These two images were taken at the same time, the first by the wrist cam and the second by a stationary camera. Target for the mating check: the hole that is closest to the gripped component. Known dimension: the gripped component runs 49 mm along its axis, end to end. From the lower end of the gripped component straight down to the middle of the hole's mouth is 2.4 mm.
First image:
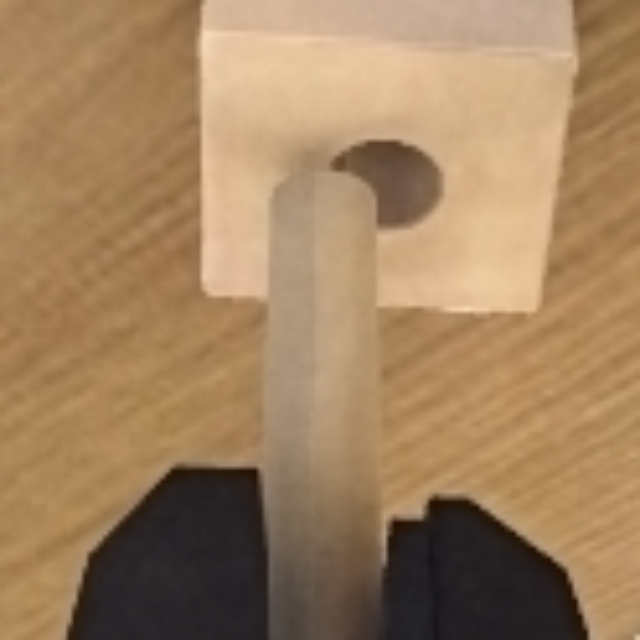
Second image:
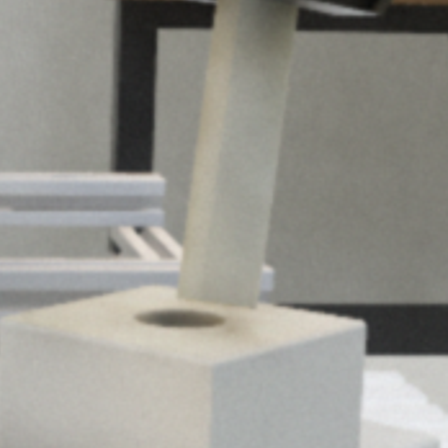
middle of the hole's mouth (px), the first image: x=383, y=187
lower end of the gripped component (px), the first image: x=323, y=200
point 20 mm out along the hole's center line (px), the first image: x=379, y=367
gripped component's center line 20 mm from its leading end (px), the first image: x=321, y=419
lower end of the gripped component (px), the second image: x=216, y=303
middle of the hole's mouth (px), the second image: x=180, y=318
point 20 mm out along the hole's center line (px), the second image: x=187, y=135
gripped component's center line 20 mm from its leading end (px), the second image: x=241, y=118
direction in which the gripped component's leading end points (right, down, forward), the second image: [-0.13, 0.99, 0.03]
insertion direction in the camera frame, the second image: [-0.02, 0.97, 0.23]
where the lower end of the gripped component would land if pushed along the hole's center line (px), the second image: x=215, y=325
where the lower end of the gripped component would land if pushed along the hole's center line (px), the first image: x=324, y=181
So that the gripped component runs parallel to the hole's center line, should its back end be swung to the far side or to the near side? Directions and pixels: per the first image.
near side
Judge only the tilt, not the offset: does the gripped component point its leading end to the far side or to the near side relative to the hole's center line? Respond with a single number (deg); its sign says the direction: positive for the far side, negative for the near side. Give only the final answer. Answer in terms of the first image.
-13
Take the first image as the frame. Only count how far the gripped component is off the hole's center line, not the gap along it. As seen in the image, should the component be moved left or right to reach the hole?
Right
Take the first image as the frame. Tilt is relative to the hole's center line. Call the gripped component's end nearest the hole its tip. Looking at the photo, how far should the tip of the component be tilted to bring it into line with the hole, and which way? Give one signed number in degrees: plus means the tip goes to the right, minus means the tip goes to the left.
2°
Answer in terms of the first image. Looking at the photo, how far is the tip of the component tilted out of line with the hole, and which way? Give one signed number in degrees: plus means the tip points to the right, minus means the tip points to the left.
-2°
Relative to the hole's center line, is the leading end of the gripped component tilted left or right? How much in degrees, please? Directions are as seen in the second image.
6° left
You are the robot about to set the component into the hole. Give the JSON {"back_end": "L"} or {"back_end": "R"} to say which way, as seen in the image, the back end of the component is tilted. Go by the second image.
{"back_end": "R"}
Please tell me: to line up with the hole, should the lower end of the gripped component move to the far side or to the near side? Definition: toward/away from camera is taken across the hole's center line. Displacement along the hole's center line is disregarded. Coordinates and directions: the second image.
far side
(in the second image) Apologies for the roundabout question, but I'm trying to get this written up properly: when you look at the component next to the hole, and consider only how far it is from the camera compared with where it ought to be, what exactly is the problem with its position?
It's too close to the camera
